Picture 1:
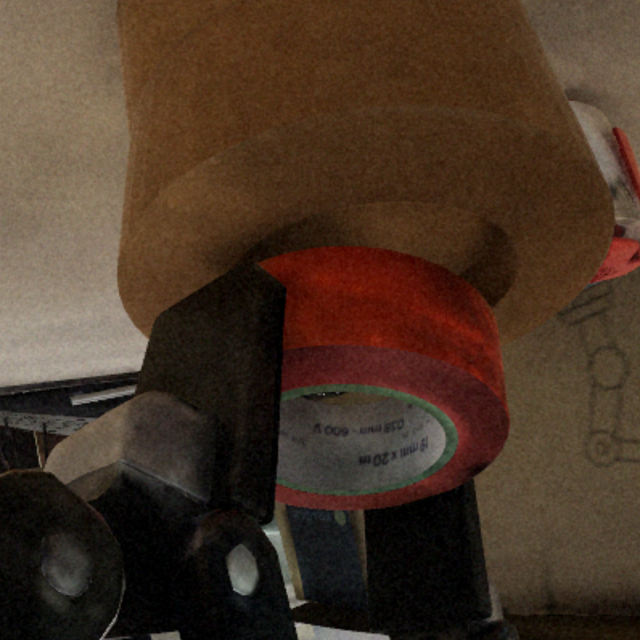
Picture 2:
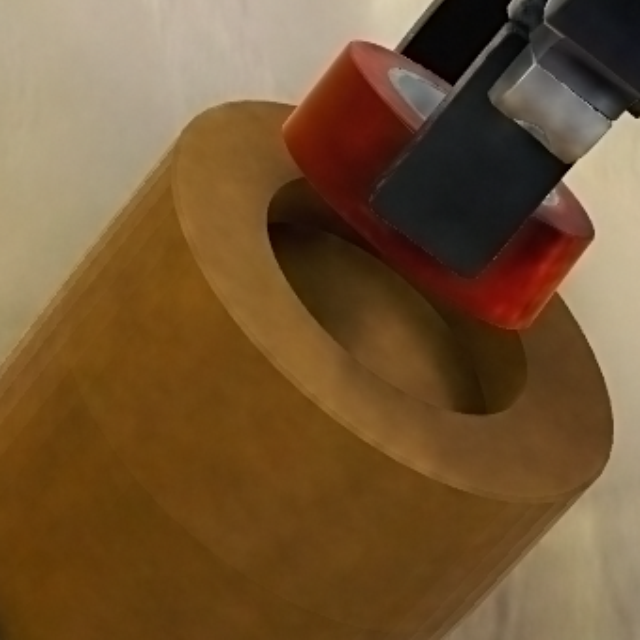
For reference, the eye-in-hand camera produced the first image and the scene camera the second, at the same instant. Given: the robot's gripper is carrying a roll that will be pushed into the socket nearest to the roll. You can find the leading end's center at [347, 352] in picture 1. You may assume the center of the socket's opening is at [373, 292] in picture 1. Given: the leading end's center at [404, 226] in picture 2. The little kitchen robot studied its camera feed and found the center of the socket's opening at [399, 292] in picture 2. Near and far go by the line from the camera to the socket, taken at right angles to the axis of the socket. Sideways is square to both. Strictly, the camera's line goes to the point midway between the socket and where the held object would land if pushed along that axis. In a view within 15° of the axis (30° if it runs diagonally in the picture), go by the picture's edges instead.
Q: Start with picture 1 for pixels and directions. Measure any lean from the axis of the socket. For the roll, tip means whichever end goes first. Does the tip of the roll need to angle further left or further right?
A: Further left

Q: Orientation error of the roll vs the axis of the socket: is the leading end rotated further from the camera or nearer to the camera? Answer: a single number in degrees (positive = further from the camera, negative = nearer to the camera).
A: 14

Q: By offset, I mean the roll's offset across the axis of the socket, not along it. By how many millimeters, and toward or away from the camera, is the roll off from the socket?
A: 1.9 mm away from the camera.

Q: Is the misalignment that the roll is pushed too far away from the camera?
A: Yes
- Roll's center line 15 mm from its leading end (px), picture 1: [348, 425]
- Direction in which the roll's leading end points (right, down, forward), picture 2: [-0.62, 0.76, 0.20]
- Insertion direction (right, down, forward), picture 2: [-0.57, 0.69, 0.44]
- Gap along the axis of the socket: 10.2 mm
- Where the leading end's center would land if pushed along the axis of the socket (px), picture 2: [369, 267]
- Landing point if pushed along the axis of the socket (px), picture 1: [340, 302]
